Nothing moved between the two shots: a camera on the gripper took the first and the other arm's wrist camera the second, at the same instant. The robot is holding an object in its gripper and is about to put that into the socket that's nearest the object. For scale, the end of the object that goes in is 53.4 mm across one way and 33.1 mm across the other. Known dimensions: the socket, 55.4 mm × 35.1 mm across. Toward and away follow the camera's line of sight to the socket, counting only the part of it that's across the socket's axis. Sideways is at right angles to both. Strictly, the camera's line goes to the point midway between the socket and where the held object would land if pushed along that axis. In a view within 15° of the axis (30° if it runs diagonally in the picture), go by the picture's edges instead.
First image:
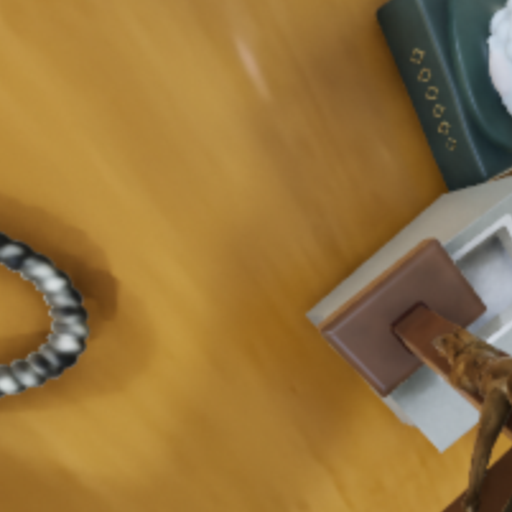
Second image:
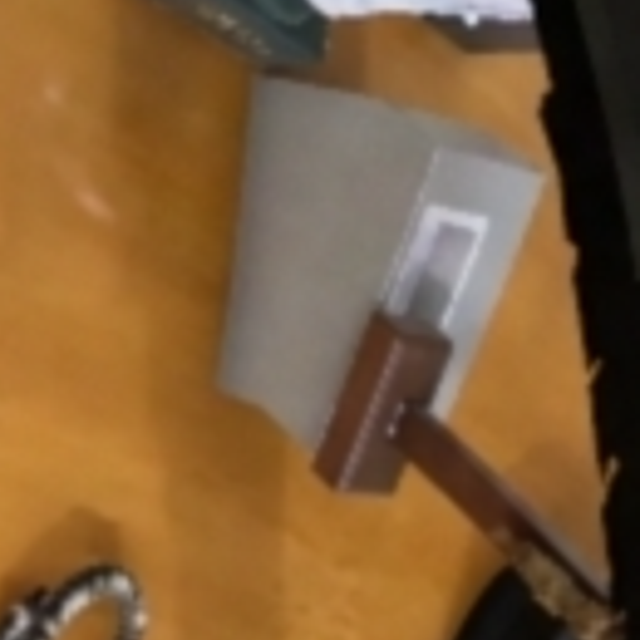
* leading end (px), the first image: (401, 315)
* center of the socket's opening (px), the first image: (475, 300)
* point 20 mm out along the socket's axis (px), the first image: (493, 308)
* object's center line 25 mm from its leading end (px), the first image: (417, 324)
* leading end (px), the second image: (369, 394)
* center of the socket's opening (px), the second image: (420, 307)
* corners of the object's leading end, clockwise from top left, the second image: (370, 308), (429, 318), (366, 475), (307, 469)
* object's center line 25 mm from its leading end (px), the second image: (419, 440)
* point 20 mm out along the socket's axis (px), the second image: (462, 344)
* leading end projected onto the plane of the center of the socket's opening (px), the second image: (362, 387)
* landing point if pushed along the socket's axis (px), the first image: (399, 313)
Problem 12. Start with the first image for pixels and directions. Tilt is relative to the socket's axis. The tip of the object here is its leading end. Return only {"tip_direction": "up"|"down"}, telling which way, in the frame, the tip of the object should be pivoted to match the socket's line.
{"tip_direction": "up"}
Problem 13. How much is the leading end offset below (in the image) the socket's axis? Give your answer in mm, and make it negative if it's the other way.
20.8
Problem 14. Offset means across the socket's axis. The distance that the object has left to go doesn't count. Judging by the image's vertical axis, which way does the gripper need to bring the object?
Up
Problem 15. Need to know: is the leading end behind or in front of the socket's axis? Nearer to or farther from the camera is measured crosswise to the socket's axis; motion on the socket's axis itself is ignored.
in front
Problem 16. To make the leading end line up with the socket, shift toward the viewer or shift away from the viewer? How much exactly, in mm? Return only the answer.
24.1 mm away
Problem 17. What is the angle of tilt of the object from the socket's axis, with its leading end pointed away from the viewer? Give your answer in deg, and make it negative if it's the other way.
3
